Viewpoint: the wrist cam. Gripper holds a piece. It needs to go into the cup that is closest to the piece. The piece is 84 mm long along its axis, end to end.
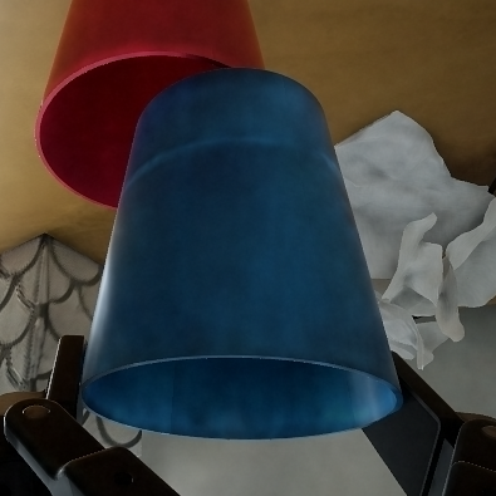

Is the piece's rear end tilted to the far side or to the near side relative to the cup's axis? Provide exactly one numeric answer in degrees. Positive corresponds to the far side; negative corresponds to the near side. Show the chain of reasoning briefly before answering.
If it were straight, the piece would be seen about 50° from end-on
It's seen about 50° from end-on
Its rear end leans 50 - 50 = 0°
Final answer: 0
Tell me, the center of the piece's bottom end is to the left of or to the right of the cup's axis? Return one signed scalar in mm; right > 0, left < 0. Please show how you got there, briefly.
Leading end at (228, 137), cup at (155, 147)
Gap along the axis ≈ 2.2 mm
Pushed straight in, it lands at (227, 131)
Its miss has a component of 72.2 px right
Scale that way ≈ 3.23 px/mm
Offset = 72.2 / 3.23 = 22.4 mm
Final answer: 22.4
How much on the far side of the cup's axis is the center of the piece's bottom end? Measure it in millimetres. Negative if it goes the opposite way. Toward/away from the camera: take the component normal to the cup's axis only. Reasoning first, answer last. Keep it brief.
Leading end at (228, 137), cup at (155, 147)
Gap along the axis ≈ 2.2 mm
Pushed straight in, it lands at (227, 131)
Its miss has a component of 12.7 px to the near side
Scale that way ≈ 2.14 px/mm
Offset = 12.7 / 2.14 = 5.9 mm
Final answer: -5.9
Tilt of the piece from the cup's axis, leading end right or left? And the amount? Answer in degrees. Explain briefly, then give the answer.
Leading end at (228, 137)
50 mm back along its center line: (230, 285)
If it were straight, that would be at (234, 284)
The difference has a component of 3.9 px left
At about 3.78 px/mm, that's 3.9 / 3.78 = 1.0 mm
Its rear end leans asin(1.0 / 50) = 1° that way, so its leading end points right
Final answer: right, 1°
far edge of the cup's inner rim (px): (161, 212)
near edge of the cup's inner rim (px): (147, 55)
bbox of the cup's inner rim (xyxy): [40, 55, 274, 212]
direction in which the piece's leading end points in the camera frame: [0.06, -0.91, 0.41]
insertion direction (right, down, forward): [0.04, -0.90, 0.42]
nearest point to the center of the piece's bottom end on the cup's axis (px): (155, 153)
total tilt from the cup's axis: 1°
